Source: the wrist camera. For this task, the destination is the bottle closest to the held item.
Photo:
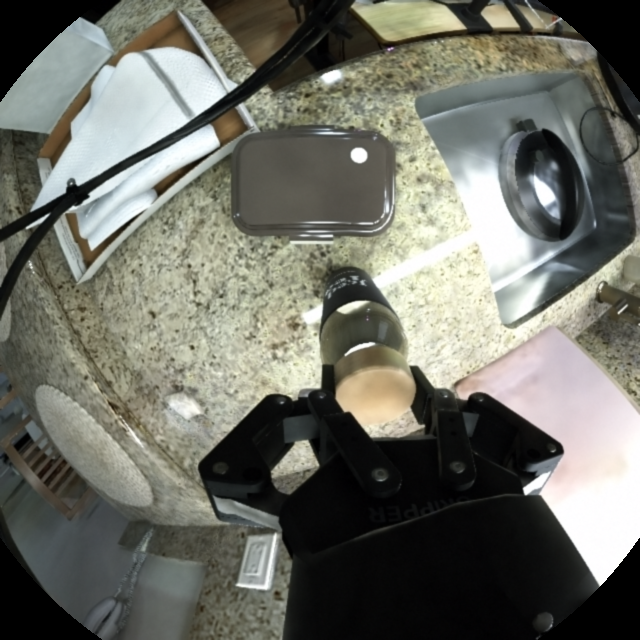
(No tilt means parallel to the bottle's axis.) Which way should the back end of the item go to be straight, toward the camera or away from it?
Toward the camera, by 9°.
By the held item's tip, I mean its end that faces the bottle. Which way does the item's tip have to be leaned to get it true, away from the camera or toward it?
Away
